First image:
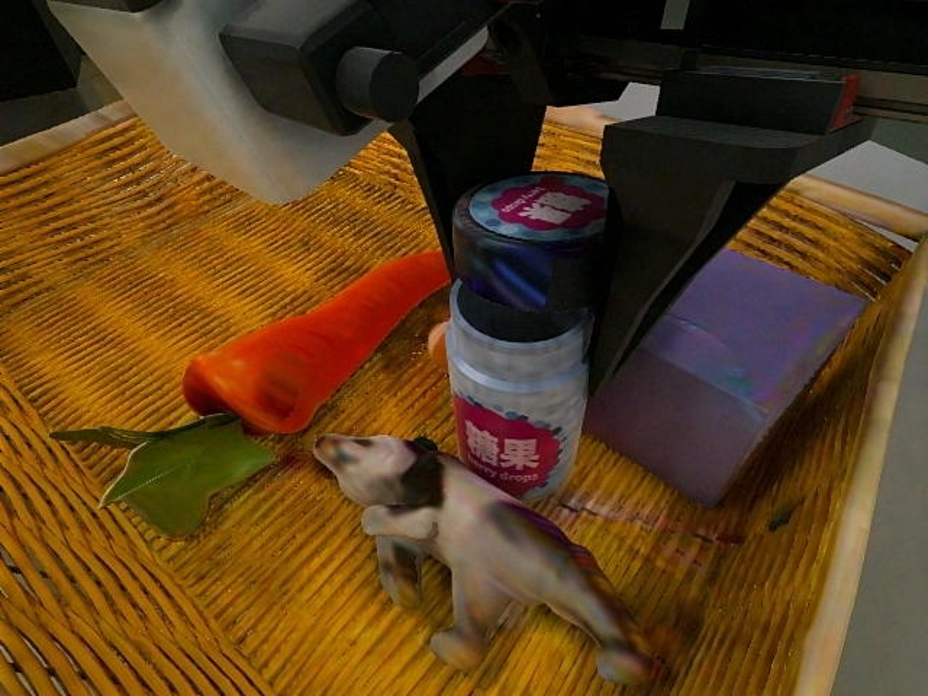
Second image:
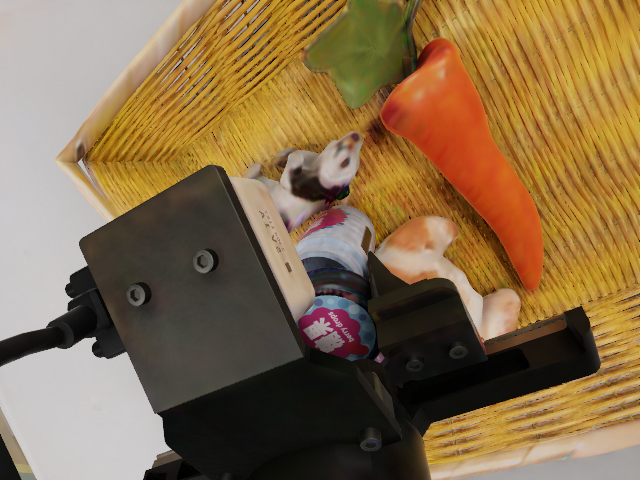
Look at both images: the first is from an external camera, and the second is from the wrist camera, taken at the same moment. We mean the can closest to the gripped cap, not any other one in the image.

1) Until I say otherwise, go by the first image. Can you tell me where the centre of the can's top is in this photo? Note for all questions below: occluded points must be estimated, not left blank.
(521, 296)
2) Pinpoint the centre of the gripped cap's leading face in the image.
(542, 261)
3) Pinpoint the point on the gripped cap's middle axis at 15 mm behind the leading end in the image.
(545, 211)
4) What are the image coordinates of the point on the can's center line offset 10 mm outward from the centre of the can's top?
(522, 267)
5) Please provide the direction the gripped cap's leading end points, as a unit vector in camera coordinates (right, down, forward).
[0.05, 0.77, 0.63]
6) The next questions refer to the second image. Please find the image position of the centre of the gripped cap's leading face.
(332, 312)
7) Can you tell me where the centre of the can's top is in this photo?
(320, 290)
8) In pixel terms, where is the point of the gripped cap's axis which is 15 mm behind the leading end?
(330, 331)
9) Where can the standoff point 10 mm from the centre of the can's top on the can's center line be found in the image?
(316, 300)
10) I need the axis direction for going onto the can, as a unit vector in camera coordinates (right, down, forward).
[0.20, -0.35, 0.91]
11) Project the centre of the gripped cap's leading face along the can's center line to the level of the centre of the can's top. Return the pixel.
(334, 307)
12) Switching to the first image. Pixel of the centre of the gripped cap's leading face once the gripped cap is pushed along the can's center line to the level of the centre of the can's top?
(541, 275)
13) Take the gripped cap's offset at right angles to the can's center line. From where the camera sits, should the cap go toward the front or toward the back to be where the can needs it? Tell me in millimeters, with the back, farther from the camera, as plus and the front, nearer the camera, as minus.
-9.9 mm
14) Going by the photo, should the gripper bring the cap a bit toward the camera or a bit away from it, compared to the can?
A bit toward the camera, 9.9 mm.
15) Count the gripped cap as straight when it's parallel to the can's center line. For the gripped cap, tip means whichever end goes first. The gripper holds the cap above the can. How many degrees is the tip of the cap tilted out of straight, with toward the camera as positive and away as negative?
+6°
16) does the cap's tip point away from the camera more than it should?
no
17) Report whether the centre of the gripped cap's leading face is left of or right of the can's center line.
Right
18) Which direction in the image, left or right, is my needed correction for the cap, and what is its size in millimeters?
Left, 5.3 mm
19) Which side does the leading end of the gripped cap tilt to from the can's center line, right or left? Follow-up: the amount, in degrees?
Right, 1°
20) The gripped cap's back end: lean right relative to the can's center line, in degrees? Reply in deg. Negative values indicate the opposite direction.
-1
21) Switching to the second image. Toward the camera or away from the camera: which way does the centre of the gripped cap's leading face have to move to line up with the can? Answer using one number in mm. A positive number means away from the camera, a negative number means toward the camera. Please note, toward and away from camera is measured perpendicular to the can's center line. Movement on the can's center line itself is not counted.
-6.3
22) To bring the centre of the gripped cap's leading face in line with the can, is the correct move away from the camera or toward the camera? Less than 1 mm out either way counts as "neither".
Toward
